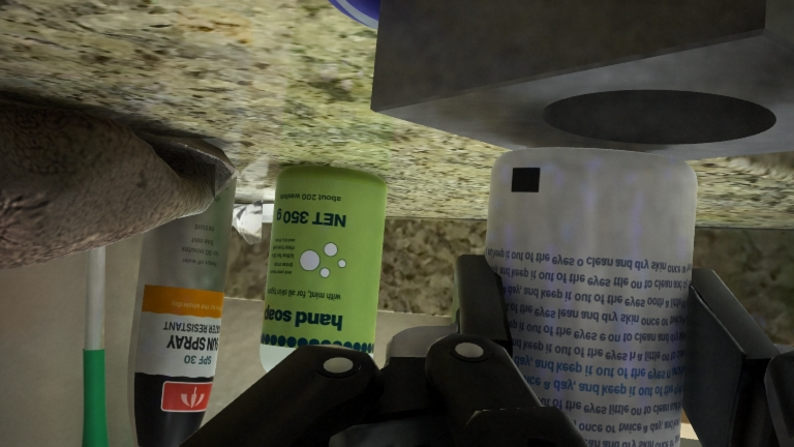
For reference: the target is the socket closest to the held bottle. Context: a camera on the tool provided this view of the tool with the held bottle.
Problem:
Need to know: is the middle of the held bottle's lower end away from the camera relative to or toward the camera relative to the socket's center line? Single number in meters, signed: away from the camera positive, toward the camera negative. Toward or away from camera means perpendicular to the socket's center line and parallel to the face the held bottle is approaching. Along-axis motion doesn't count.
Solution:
0.0126
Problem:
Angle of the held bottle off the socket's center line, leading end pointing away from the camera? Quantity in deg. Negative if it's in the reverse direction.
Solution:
-6
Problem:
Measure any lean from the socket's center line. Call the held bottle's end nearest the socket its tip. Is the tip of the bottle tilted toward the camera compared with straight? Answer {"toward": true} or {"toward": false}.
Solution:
{"toward": true}
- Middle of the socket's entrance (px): (654,120)
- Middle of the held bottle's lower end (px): (593,156)
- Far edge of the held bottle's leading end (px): (595,165)
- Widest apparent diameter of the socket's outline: 234 px
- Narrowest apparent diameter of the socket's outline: 55 px
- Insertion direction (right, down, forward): [0.09, -0.99, 0.11]
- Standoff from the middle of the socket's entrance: 0.0043 m
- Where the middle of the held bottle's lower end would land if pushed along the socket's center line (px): (594,134)
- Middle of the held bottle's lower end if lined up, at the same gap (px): (653,144)
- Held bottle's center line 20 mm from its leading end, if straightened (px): (586,263)
